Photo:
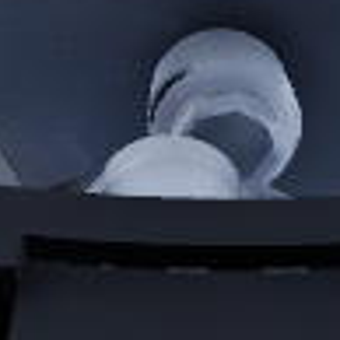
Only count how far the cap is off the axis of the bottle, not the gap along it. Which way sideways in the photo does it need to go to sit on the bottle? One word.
right

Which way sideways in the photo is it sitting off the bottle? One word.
left

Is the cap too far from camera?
Yes

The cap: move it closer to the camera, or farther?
Closer

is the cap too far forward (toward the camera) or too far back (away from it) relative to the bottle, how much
too far back, 6.2 mm
